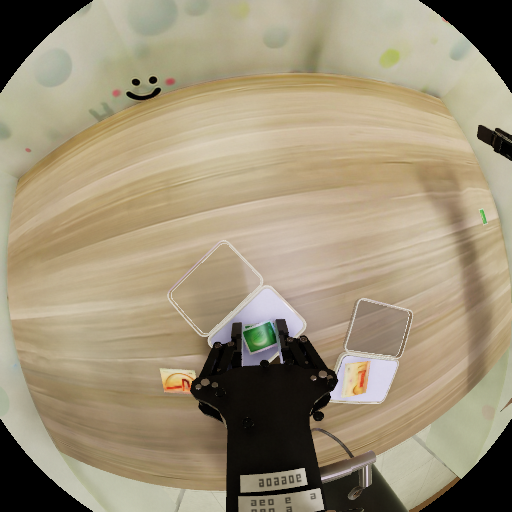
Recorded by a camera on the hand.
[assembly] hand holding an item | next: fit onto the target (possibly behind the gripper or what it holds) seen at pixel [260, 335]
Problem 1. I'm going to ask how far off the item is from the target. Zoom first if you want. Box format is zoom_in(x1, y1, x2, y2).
zoom_in(220, 290, 320, 390)
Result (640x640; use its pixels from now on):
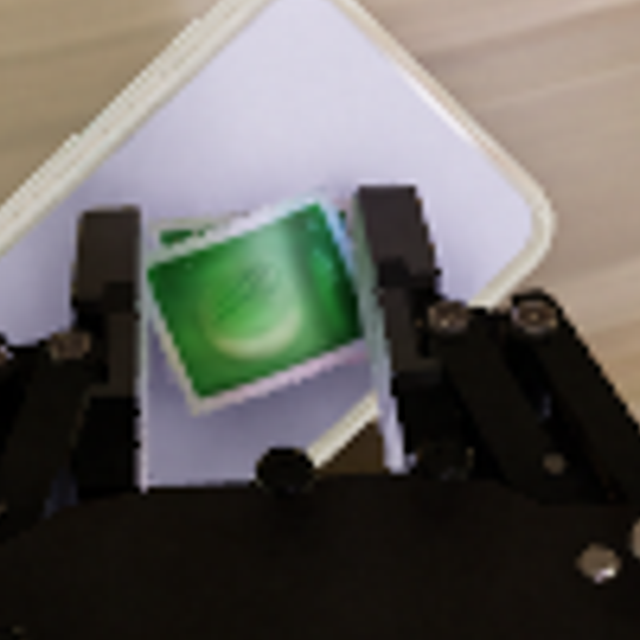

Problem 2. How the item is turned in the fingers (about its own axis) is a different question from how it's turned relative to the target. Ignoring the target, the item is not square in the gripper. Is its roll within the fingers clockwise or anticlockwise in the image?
Anticlockwise

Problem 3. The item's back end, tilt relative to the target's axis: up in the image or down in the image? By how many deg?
Can't tell exactly from this view: probably between 26° up and 5° down. A closer look or another angle would help.

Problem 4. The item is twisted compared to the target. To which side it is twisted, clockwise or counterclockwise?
Counterclockwise

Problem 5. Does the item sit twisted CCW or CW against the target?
It sits twisted 15° CCW.

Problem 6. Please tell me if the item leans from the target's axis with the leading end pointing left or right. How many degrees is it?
Unclear from this view: probably between 9° left and 21° right. A closer look or another angle would help.
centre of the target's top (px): [260, 292]
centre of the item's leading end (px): [258, 301]
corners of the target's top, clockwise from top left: [145, 219], [356, 196], [373, 361], [165, 384]
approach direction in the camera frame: [0.00, 0.14, 0.99]
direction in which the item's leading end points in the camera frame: [-0.01, 0.16, 0.99]
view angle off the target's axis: 14°
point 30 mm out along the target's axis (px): [266, 351]

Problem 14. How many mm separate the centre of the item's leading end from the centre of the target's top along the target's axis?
Unclear from nearly end-on: about 0 to 7 mm. A look from the side would help.
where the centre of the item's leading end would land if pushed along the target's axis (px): [257, 293]
